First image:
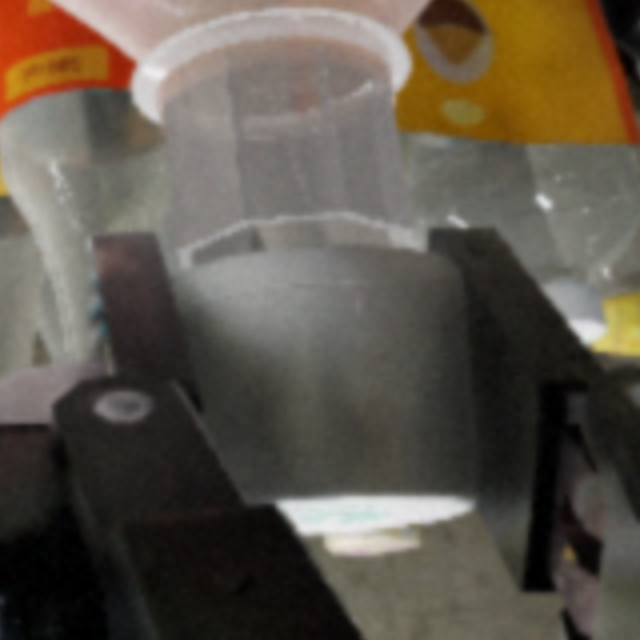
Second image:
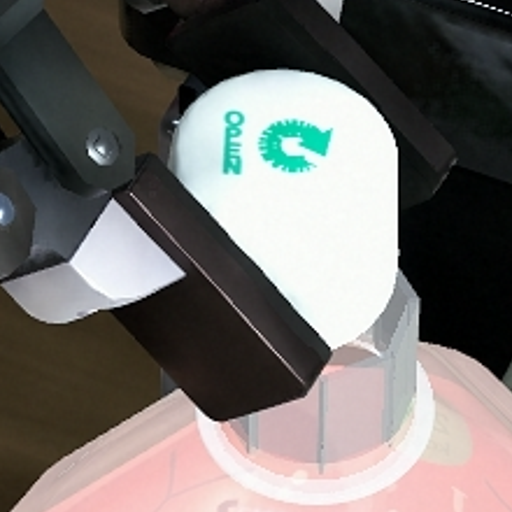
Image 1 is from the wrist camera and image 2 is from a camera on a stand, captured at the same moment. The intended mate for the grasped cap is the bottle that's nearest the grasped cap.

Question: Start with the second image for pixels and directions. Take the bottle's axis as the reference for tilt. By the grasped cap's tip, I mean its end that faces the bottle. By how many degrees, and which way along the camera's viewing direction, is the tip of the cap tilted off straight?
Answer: 2° away from the camera

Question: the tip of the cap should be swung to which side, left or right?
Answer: right

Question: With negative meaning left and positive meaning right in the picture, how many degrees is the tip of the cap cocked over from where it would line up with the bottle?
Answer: -3°

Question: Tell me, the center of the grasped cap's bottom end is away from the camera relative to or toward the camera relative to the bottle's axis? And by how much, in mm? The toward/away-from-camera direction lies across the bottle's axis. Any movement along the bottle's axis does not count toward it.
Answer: Away, 2 mm

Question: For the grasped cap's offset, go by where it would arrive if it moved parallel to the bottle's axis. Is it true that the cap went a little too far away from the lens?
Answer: Yes
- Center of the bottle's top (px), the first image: (293, 256)
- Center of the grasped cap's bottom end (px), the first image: (303, 287)
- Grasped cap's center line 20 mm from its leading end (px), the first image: (325, 481)
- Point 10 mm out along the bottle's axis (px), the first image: (304, 344)
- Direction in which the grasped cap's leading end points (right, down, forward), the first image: [-0.03, -0.92, 0.39]
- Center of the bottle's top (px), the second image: (317, 304)
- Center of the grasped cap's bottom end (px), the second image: (274, 263)
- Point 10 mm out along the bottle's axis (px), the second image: (319, 255)
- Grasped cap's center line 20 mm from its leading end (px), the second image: (283, 168)
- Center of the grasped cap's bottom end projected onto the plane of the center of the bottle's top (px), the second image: (274, 290)
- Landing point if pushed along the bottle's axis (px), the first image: (296, 237)

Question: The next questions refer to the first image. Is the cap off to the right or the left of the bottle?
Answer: It's off to the right.

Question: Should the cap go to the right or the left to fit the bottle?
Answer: It should go to the left.
